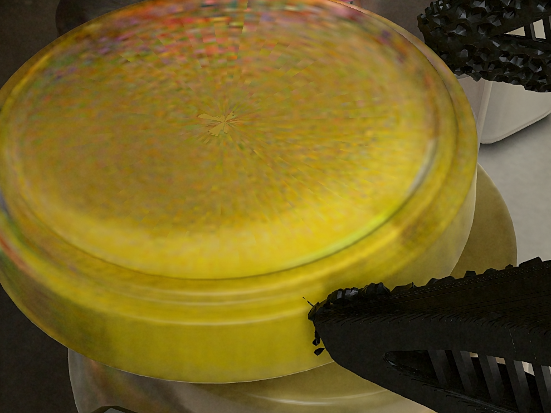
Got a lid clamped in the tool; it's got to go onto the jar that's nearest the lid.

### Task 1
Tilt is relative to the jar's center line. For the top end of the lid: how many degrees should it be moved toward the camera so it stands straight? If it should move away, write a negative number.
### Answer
+2°
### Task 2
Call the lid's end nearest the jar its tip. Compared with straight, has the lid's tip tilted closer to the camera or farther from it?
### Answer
Closer to the camera.
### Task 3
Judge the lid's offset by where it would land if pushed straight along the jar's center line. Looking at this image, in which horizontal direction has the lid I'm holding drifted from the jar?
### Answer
To the left.
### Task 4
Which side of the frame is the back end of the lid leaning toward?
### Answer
Left
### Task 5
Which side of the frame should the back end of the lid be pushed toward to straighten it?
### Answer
Right
